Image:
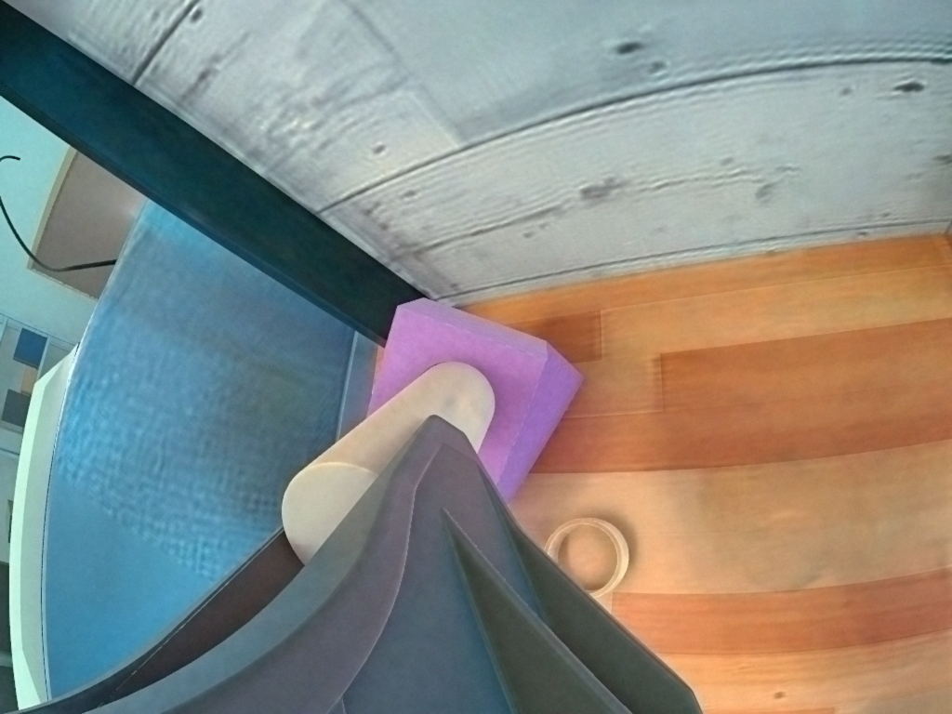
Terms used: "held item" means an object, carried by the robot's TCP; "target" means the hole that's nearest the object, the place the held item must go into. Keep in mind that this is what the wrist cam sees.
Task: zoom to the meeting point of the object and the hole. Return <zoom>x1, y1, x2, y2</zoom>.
<zoom>360, 320, 540, 500</zoom>
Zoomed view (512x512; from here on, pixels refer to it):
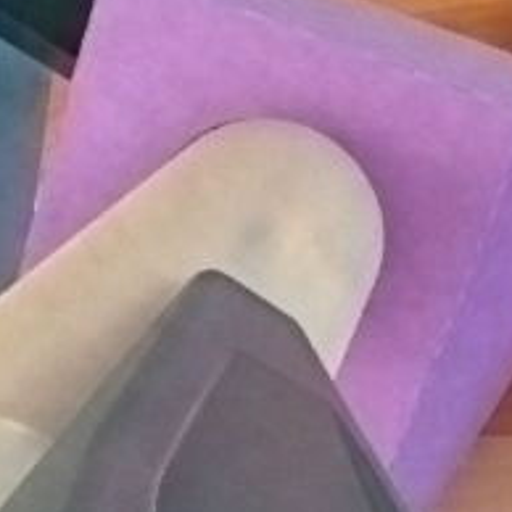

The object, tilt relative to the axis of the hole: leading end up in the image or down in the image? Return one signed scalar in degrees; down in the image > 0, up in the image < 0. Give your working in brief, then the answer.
Leading end at x=268, y=231
10 mm back along its center line: x=251, y=254
If it were straight, that would be at x=253, y=256
The difference has a component of 2.0 px up in the image
At about 7.99 px/mm, that's 2.0 / 7.99 = 0.3 mm
Its rear end leans asin(0.3 / 10) = 2° that way, so its leading end points down in the image
Final answer: 2

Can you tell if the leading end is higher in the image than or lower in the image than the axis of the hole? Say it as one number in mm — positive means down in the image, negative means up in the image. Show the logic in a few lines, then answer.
Leading end at x=268, y=231, hole at x=261, y=234
Gap along the axis ≈ 2.0 mm
Pushed straight in, it lands at x=271, y=227
Its miss has a component of 7.9 px up in the image
Scale that way ≈ 7.48 px/mm
Offset = 7.9 / 7.48 = 1.1 mm
Final answer: -1.1

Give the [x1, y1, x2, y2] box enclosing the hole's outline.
[147, 119, 378, 344]

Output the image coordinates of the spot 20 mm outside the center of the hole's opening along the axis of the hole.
x=228, y=287

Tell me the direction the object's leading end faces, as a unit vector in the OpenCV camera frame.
[0.16, -0.18, 0.97]
